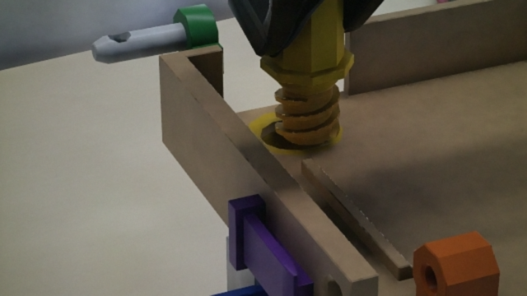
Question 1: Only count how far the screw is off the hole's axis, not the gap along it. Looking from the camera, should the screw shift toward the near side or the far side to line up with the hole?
Far side
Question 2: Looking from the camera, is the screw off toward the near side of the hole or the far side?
Near side
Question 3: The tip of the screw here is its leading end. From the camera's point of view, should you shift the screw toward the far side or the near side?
The far side
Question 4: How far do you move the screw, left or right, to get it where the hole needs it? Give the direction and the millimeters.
4 mm left
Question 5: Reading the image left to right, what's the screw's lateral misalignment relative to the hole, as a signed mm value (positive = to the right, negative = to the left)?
+4 mm
